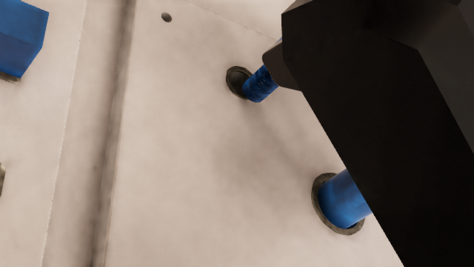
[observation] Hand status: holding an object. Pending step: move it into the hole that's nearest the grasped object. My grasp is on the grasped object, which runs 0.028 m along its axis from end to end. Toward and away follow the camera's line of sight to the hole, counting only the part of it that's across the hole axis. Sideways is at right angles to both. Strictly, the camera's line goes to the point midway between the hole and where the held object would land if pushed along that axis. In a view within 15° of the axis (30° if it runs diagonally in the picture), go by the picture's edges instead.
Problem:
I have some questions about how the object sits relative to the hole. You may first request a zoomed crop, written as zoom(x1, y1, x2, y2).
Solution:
zoom(200, 40, 300, 140)
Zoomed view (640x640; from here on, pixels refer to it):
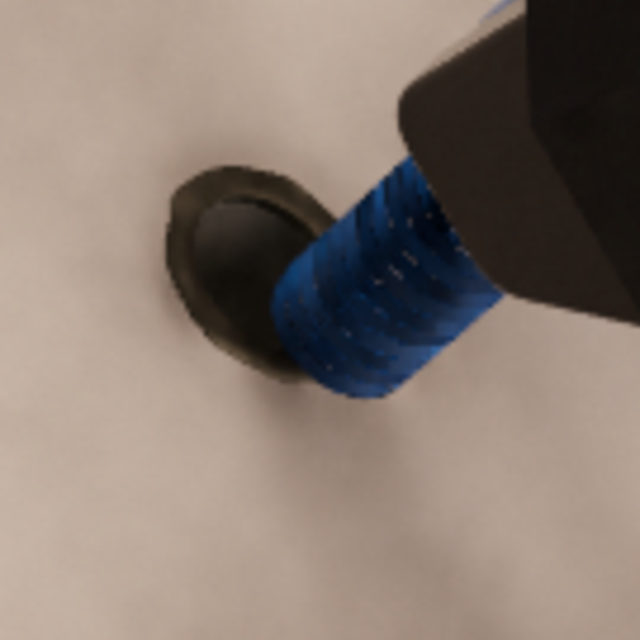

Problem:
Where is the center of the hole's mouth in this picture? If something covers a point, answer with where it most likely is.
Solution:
x=269, y=273

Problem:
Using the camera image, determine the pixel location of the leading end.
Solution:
x=340, y=329

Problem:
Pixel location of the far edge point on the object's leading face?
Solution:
x=382, y=291

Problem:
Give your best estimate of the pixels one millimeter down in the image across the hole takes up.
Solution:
20.0

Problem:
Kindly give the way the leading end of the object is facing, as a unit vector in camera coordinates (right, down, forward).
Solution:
[-0.53, 0.46, 0.71]

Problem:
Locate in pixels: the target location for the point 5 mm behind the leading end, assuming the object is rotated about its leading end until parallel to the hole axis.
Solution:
x=397, y=279

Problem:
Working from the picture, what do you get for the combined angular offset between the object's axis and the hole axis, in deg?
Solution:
1
